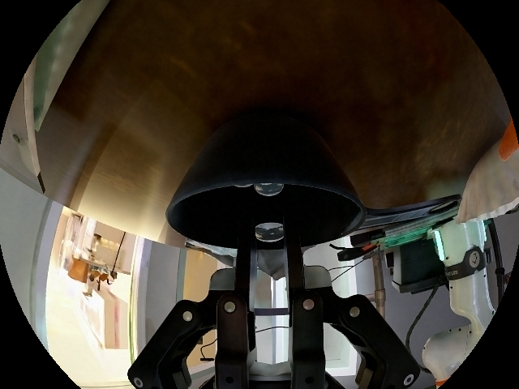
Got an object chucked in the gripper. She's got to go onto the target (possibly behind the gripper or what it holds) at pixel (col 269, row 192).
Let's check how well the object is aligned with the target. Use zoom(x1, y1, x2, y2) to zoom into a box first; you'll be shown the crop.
zoom(230, 160, 330, 260)
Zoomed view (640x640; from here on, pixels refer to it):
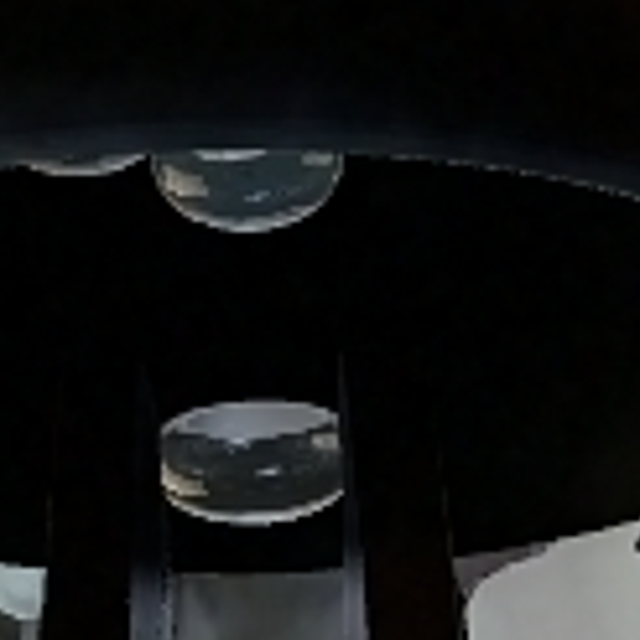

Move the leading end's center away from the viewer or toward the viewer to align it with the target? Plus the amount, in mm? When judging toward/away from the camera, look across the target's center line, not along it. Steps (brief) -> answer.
Leading end at (253, 421), target at (248, 211)
Gap along the axis ≈ 21.7 mm
Pushed straight on, it lands at (248, 210)
Its miss has a component of 0.9 px toward the viewer
Scale that way ≈ 4.84 px/mm
Offset = 0.9 / 4.84 = 0.2 mm
So: Away, 0.2 mm

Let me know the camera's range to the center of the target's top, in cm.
11.4 cm

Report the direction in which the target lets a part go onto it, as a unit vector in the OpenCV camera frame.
[0.00, -0.88, 0.47]
